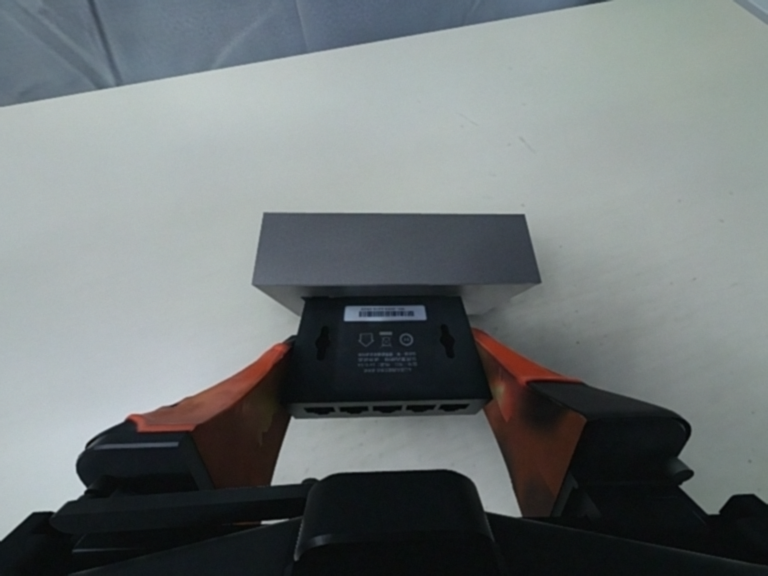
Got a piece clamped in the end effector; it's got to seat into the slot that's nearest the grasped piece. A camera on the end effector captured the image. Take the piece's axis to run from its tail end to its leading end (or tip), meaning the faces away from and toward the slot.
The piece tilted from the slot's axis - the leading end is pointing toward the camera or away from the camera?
Away
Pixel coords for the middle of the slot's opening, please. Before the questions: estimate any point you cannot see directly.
(378, 301)
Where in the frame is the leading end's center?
(383, 309)
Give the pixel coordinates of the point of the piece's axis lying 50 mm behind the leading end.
(387, 404)
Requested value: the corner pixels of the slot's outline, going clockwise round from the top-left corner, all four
(299, 296), (456, 295), (444, 306), (311, 307)
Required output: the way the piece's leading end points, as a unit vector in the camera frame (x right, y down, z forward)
[-0.03, -0.74, 0.67]
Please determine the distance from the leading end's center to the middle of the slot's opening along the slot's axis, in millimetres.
5 mm
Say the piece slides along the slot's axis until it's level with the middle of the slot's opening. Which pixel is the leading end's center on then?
(383, 301)
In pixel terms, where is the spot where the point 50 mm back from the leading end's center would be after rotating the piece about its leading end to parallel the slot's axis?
(386, 407)
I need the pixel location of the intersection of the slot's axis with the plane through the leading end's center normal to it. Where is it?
(379, 310)
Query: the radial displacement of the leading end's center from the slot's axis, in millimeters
3 mm
